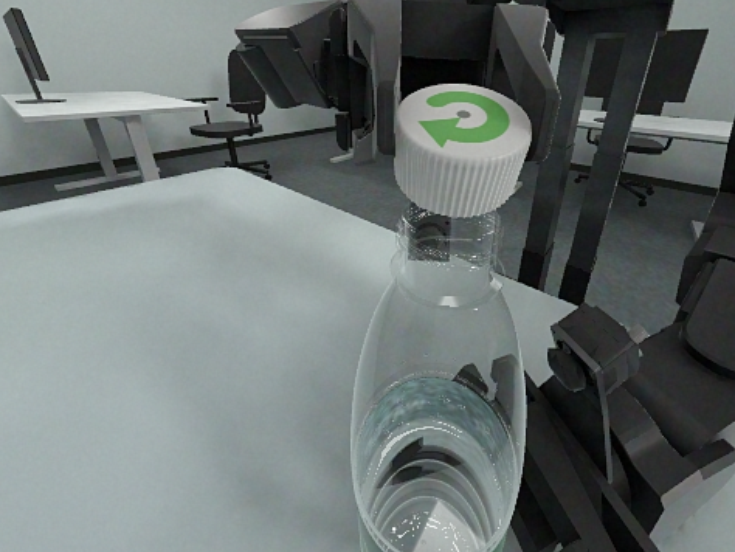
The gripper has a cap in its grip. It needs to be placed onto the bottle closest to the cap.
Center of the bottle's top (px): x=450, y=214
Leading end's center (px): x=454, y=170
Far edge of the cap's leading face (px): x=458, y=134
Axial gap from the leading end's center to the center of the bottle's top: 11.4 mm
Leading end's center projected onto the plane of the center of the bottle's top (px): x=451, y=208
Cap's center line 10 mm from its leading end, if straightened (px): x=457, y=132

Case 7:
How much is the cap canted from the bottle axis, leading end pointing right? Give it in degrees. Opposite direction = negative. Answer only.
-3.7

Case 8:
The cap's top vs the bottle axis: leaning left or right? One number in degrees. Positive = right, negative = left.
3.7

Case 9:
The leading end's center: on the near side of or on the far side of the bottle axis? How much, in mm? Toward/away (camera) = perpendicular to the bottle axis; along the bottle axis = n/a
3.2 mm to the far side

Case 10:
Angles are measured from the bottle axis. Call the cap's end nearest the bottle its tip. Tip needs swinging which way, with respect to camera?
Toward the camera.

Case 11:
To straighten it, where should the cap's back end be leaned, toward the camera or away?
It should be leaned away from the camera.
